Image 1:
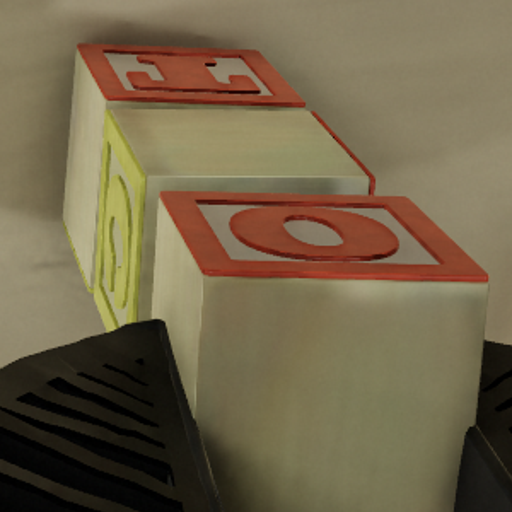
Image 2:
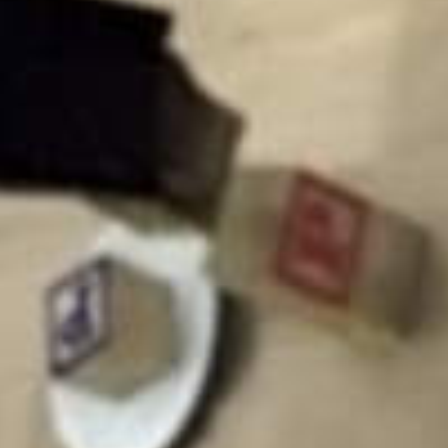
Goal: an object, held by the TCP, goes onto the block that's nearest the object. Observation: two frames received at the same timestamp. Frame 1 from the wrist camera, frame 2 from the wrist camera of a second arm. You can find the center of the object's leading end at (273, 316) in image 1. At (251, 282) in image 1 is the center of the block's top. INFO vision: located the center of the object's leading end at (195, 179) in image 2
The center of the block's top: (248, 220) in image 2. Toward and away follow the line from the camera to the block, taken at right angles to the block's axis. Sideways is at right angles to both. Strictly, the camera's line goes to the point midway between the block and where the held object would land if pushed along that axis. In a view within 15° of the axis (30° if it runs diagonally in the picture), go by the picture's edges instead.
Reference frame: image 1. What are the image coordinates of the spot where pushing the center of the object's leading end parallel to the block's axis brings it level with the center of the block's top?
(236, 255)

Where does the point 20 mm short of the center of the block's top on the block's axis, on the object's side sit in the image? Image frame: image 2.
(195, 193)

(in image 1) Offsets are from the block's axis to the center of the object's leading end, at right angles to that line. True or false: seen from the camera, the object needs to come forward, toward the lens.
False

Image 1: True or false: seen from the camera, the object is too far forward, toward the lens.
True

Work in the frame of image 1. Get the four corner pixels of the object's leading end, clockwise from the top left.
(158, 189), (407, 195), (385, 438), (143, 433)

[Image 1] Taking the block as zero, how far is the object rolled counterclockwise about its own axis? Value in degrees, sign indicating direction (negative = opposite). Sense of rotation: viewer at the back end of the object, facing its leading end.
0

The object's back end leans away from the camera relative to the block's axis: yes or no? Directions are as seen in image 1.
no

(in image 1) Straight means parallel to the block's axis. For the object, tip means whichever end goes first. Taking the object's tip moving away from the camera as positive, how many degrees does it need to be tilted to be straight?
-4°

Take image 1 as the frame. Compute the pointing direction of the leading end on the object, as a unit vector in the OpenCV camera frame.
[-0.02, -0.21, 0.98]

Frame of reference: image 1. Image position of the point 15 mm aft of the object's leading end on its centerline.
(303, 363)

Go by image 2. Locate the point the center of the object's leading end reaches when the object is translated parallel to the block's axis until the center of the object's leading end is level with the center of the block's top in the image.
(246, 205)

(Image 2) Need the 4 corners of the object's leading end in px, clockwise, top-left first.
(180, 122), (249, 119), (213, 239), (144, 239)
